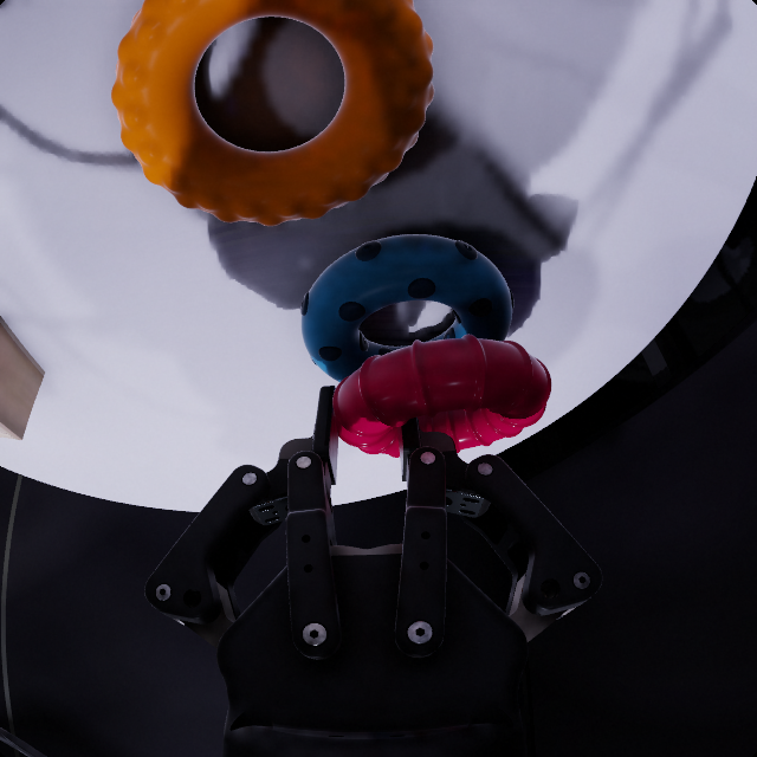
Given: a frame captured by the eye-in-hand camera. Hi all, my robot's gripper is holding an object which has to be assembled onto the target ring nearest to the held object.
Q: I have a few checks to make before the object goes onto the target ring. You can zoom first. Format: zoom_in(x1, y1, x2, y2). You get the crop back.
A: zoom_in(220, 230, 590, 600)
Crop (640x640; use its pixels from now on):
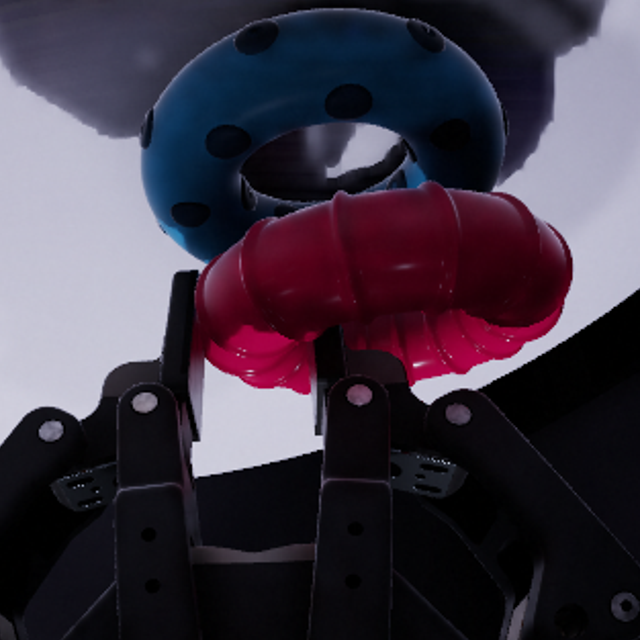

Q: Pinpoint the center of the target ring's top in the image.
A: (333, 210)

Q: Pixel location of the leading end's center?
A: (376, 258)

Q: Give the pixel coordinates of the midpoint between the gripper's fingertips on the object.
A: (253, 292)

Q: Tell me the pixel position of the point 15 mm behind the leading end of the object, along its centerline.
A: (385, 313)

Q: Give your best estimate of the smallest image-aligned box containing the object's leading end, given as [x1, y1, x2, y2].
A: [222, 176, 526, 311]

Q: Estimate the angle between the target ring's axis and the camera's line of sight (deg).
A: 54°

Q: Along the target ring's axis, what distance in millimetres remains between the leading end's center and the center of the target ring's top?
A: 7.7 mm

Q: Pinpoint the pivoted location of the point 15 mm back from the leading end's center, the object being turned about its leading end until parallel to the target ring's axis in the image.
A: (386, 309)

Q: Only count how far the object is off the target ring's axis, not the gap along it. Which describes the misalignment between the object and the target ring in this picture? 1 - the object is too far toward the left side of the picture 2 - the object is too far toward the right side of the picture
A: 2

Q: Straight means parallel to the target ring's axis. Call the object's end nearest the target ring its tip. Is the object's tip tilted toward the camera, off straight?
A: Yes.

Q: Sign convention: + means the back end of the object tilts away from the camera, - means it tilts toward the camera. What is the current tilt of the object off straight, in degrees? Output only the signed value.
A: +8

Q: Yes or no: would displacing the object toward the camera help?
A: Yes

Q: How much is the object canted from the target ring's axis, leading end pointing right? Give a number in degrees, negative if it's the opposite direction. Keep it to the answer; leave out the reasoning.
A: 2
